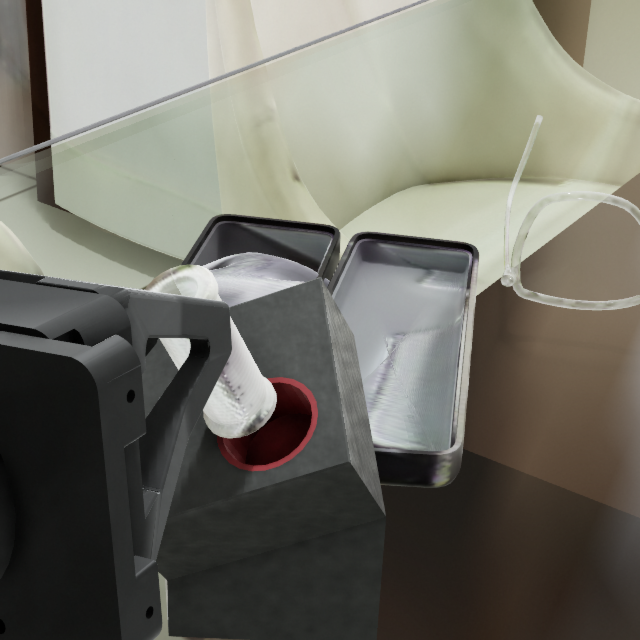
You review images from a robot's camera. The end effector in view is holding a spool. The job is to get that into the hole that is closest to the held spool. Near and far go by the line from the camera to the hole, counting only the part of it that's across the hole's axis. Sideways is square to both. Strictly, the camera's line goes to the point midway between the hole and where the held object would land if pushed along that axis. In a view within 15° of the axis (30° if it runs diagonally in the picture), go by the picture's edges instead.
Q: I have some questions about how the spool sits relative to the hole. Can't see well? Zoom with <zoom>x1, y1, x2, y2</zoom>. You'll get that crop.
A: <zoom>130, 250, 400, 520</zoom>
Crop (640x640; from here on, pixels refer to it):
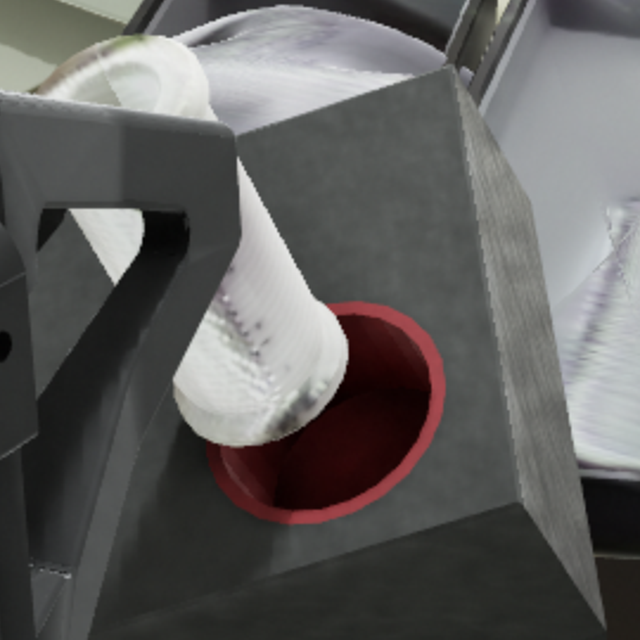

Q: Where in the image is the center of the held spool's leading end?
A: (266, 378)

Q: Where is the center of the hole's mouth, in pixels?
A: (324, 410)

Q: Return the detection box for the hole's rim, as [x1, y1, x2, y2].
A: [218, 313, 431, 511]

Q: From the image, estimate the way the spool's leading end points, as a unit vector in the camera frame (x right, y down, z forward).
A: [0.32, 0.65, 0.69]

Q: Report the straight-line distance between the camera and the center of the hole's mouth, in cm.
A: 37.0 cm

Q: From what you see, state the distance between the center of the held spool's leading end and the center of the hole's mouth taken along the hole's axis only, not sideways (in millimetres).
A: 3.2

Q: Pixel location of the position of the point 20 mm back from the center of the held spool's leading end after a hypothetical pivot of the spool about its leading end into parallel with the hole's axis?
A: (200, 288)

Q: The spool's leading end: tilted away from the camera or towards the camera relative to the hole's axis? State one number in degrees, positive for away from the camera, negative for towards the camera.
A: -4.7

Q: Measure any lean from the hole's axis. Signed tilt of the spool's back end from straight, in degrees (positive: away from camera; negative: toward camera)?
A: +4.7°

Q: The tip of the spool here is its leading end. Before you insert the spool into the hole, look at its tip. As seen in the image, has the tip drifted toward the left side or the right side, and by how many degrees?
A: The left side, 3.9 degrees

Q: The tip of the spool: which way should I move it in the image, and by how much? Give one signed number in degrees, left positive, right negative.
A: -3.9°

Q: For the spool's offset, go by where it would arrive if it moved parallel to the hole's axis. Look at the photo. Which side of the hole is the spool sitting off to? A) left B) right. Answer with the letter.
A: A

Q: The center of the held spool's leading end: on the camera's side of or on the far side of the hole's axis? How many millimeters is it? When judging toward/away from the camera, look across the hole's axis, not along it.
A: 6.7 mm to the far side

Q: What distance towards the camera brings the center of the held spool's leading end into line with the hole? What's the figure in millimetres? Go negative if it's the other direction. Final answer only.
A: +6.7
